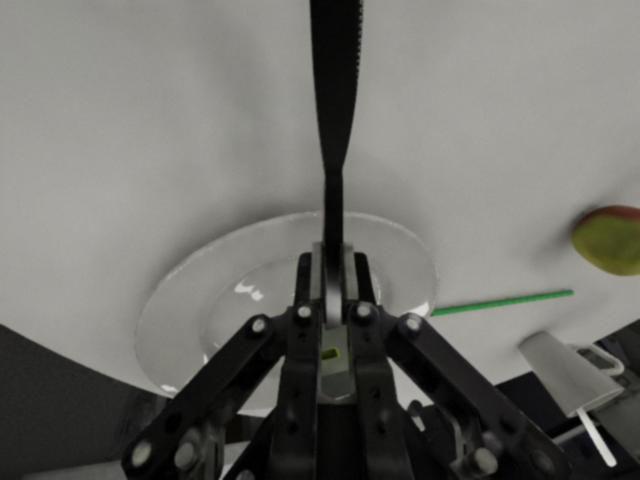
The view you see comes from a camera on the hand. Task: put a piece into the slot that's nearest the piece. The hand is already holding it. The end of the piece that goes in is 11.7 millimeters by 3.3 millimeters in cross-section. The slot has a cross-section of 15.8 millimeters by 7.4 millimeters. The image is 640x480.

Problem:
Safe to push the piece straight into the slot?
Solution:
No. Swing the piece's tail end 7° right and 2° farther from the camera, pivoting on its leading end. Turn it 2° counterclockwise, as seen from its tail end. Then push it straight in.
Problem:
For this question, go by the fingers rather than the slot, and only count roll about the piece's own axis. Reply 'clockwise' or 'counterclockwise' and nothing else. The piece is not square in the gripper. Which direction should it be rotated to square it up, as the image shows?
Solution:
clockwise
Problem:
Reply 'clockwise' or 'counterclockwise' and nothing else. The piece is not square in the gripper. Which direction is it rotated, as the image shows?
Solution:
counterclockwise
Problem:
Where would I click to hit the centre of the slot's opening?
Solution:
(326, 354)
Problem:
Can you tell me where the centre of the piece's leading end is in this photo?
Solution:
(332, 327)
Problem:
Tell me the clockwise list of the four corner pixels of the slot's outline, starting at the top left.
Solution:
(315, 352), (335, 348), (338, 356), (318, 361)
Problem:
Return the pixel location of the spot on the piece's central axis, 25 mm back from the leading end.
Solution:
(332, 303)
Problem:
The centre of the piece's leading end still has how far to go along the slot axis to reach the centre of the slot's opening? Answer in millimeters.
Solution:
34.4 mm
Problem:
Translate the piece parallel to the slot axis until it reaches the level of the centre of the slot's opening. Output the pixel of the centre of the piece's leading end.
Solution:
(326, 354)
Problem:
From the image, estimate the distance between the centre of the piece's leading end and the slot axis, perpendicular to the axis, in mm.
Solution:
0.1
